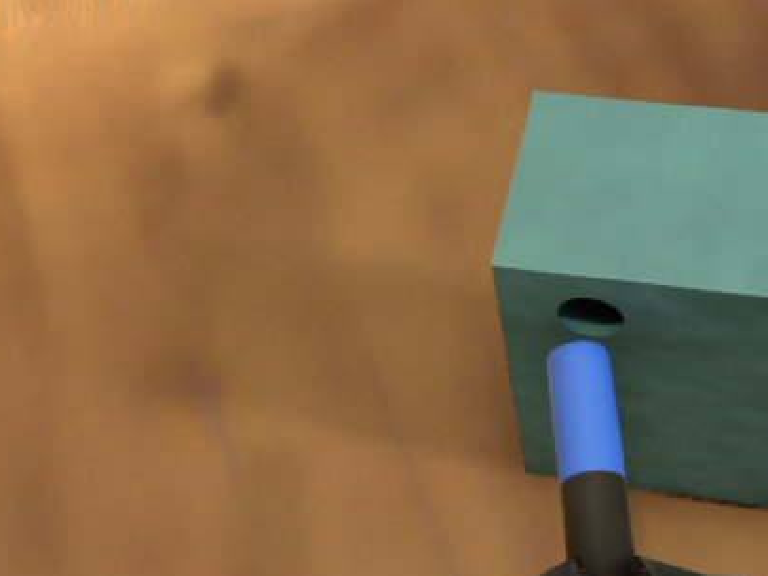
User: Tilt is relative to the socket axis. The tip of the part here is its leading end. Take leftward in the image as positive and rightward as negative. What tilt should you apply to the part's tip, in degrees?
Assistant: -15°

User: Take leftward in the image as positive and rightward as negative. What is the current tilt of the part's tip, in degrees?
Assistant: 15°

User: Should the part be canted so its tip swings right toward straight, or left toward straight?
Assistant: Right

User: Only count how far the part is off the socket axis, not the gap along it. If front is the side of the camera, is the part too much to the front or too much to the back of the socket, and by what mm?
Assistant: Too much to the back, 3.0 mm.

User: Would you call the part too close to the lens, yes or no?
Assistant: No

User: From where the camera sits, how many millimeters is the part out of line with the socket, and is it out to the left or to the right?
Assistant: 1.1 mm, to the left

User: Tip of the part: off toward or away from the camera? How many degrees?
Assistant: Away, 2°

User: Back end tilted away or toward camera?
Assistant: toward

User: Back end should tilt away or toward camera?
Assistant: away
